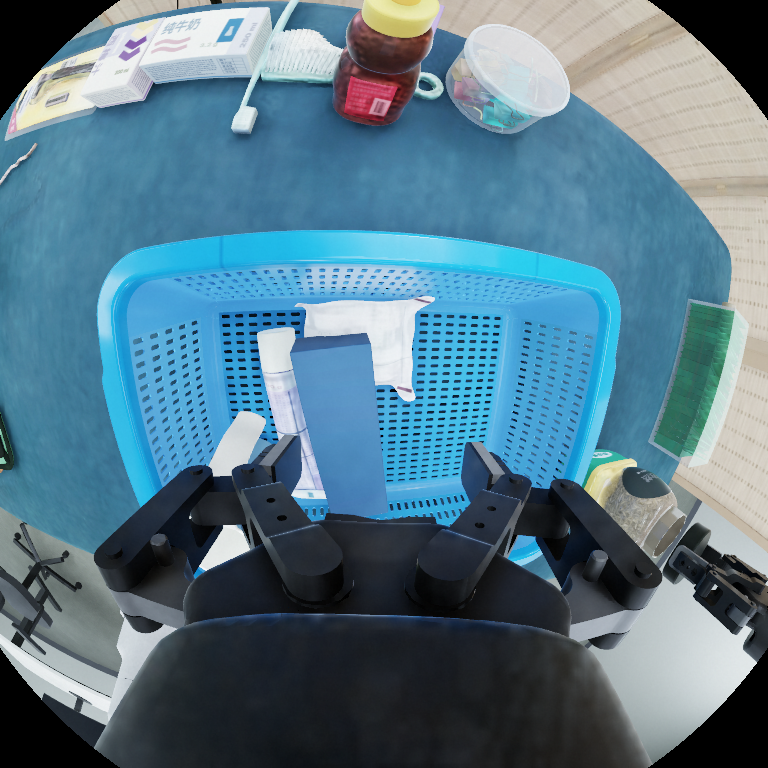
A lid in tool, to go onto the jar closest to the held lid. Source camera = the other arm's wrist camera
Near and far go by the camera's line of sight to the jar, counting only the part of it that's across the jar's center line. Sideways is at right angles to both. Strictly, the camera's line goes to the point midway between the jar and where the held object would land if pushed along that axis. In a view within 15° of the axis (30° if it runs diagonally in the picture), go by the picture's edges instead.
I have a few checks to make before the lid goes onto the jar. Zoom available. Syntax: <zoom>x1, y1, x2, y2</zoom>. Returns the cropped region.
<zoom>600, 490, 720, 610</zoom>
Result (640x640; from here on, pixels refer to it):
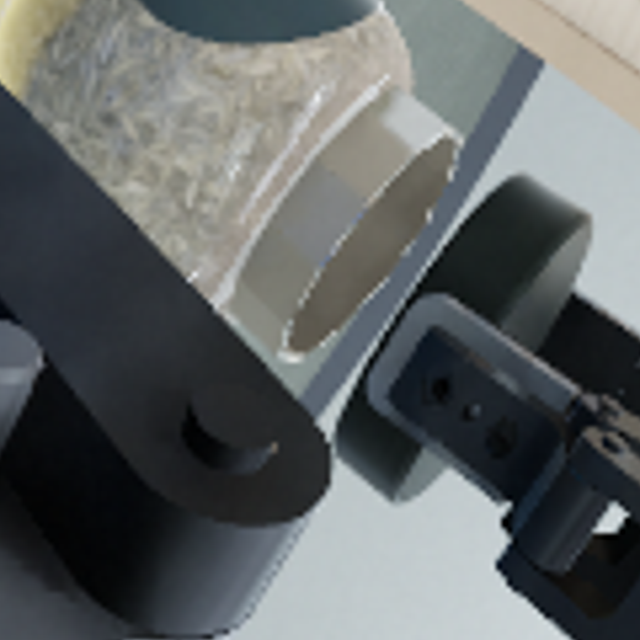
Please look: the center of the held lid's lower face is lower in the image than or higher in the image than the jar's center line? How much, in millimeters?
Lower, 2.3 mm
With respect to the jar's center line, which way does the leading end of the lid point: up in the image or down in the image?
Down
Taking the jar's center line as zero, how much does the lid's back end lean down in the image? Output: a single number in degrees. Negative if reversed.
-4.5
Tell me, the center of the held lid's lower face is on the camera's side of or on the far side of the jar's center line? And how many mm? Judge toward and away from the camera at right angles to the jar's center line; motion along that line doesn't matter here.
Can't tell exactly from this view: somewhere between 19.0 mm to the camera's side and 2.0 mm to the far side. A closer look or another angle would help.
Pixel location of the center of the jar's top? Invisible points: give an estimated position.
(375, 248)
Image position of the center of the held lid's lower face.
(432, 314)
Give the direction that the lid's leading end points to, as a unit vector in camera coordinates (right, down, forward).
[-0.20, -0.23, 0.95]
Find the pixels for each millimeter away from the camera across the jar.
1.1
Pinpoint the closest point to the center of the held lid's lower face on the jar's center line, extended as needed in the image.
(443, 308)
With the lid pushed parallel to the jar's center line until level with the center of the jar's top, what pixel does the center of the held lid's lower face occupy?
(363, 253)
